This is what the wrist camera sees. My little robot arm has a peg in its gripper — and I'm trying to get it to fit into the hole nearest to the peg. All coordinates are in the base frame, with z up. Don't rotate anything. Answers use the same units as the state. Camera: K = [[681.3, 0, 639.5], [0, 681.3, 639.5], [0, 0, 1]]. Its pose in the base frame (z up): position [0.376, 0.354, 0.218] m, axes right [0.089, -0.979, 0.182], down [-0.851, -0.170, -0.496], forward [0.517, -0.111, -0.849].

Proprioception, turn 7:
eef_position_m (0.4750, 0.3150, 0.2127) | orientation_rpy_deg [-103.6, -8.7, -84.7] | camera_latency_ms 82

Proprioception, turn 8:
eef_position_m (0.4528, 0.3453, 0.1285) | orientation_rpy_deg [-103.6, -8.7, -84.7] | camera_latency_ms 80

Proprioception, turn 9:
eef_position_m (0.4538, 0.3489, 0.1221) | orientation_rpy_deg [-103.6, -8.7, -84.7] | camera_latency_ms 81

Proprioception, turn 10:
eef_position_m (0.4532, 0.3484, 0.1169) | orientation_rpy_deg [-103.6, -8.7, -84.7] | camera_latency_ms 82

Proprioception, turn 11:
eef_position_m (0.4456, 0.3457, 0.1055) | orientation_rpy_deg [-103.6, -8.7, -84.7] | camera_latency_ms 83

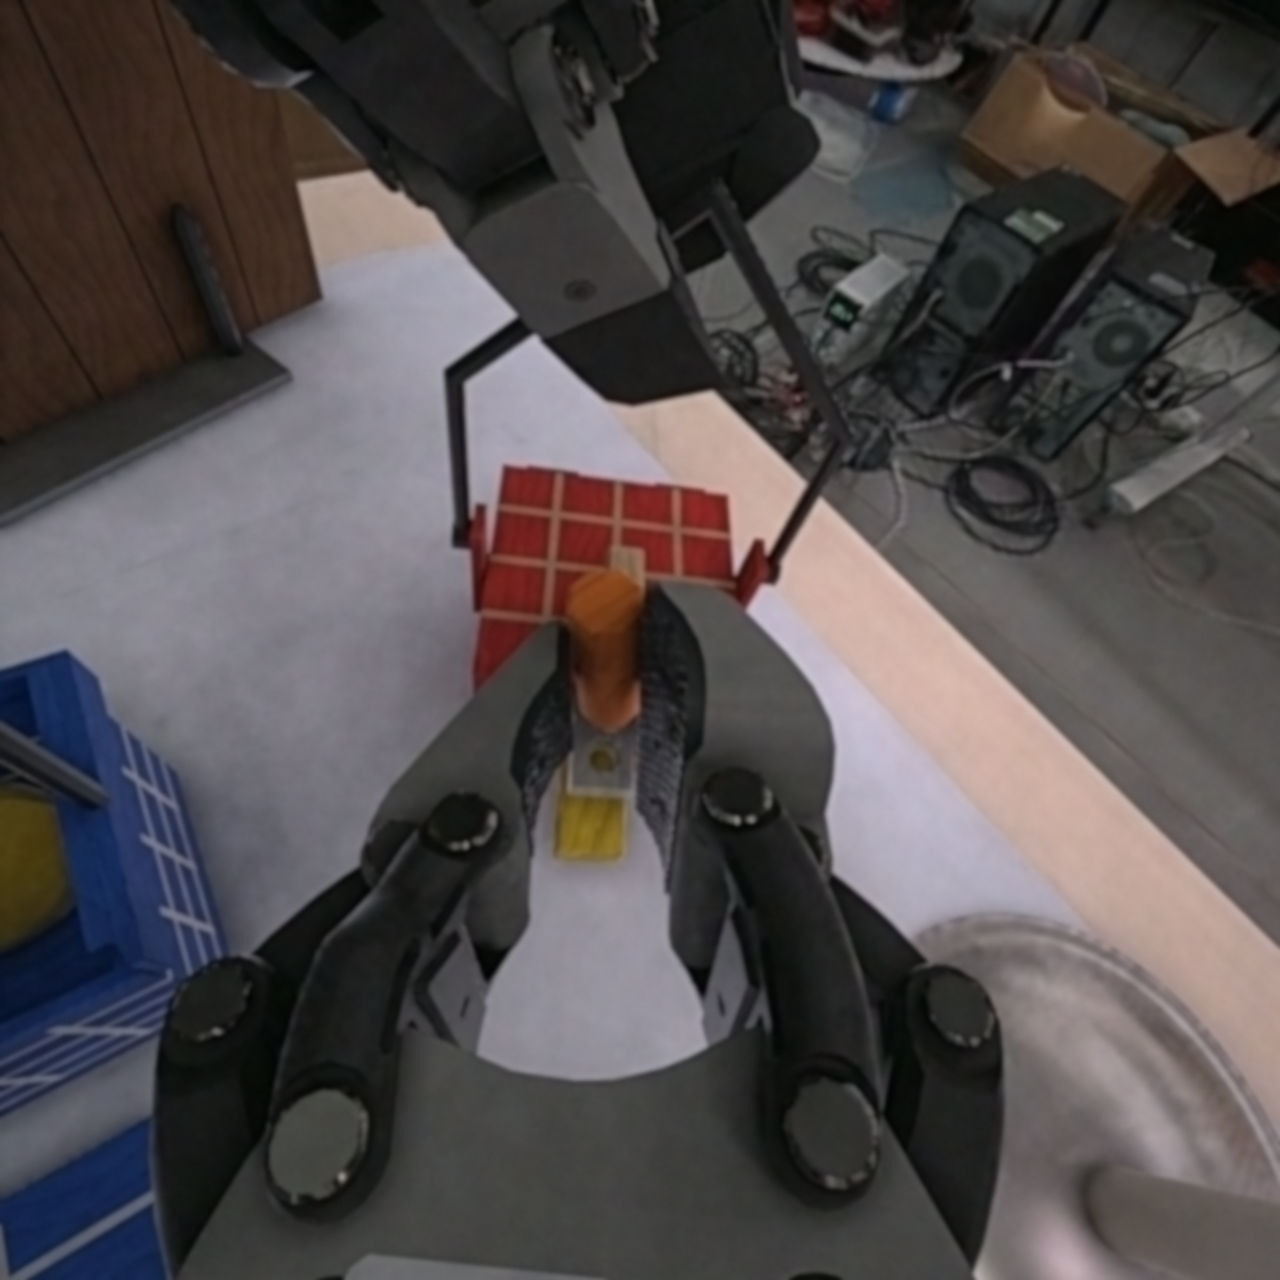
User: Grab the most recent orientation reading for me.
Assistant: [-103.6, -8.7, -84.7]
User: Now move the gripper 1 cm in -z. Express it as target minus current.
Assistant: (0.0000, 0.0000, -0.0100)
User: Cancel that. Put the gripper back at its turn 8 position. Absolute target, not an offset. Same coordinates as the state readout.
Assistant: (0.4528, 0.3453, 0.1285)
